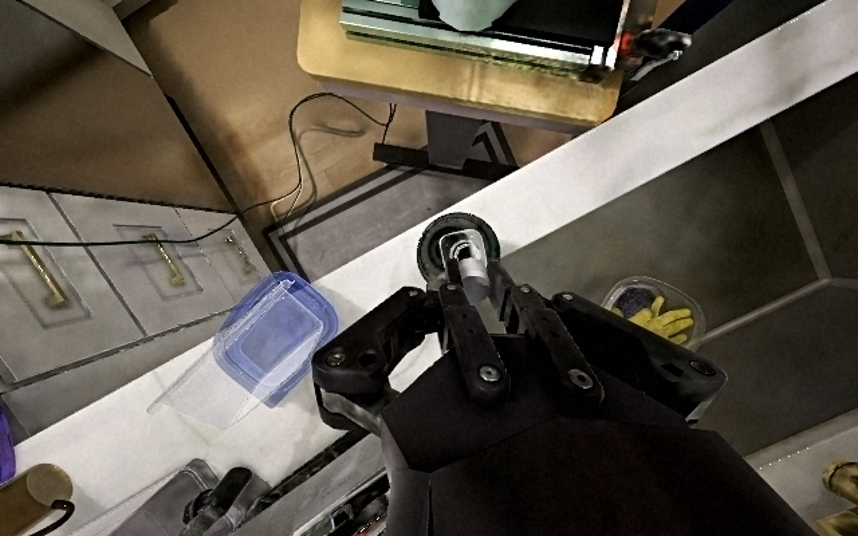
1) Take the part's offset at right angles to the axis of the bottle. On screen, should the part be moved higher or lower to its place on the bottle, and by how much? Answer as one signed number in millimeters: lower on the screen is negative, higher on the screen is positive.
+9.2 mm

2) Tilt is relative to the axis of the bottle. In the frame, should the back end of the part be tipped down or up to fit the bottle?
up

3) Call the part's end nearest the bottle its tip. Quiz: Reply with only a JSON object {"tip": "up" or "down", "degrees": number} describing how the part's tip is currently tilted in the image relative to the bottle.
{"tip": "up", "degrees": 30}

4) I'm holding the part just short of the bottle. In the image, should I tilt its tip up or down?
Down
